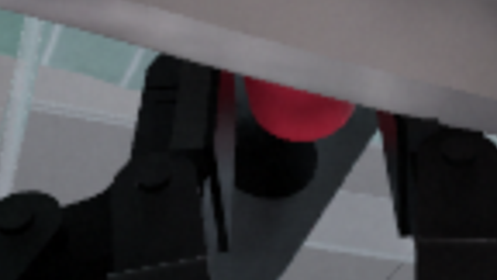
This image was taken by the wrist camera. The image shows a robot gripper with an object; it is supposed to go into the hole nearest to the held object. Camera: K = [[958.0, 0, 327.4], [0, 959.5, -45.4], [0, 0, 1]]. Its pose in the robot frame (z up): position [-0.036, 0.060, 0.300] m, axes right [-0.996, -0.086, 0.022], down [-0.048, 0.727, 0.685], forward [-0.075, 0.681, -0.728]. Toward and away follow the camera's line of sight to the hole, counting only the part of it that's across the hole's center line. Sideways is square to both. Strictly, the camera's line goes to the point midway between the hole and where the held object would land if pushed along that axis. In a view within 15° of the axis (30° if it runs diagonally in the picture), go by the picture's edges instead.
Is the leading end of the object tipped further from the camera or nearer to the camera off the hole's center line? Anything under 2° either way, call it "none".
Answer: further
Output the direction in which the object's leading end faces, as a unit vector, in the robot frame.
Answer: [-0.10, 0.99, -0.04]
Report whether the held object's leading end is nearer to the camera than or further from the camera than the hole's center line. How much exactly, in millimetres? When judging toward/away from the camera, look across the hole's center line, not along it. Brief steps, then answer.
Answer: Leading end at (303, 101), hole at (263, 148)
Gap along the axis ≈ 19.1 mm
Pushed straight in, it lands at (273, 156)
Its miss has a component of 2.4 px nearer to the camera
Scale that way ≈ 3.85 px/mm
Offset = 2.4 / 3.85 = 0.6 mm
Final answer: nearer, 0.6 mm
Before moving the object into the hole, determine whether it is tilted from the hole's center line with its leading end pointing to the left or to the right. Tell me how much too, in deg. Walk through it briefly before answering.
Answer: Leading end at (303, 101)
10 mm back along its center line: (301, 70)
If it were straight, that would be at (320, 70)
The difference has a component of 16.5 px to the left
At about 5.32 px/mm, that's 16.5 / 5.32 = 3.1 mm
Its back end leans asin(3.1 / 10) = 18° that way, so its leading end points to the right
Final answer: right, 18°
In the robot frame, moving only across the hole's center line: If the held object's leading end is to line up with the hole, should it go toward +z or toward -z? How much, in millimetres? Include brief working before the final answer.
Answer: Move to the right ≈ -2.7 mm, along [-0.90, 0.24, 0.37]
Move further from the camera ≈ 0.6 mm, along [-0.36, 0.10, -0.93]
z: -2.7 × 0.37 + 0.6 × -0.93 = -1.6 mm
Final answer: -z, 1.6 mm
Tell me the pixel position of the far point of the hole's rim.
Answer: (284, 109)
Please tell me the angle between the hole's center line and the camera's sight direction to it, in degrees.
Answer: 38°
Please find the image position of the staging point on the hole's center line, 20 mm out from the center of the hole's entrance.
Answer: (293, 90)
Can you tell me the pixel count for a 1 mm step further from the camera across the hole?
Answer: 3.8
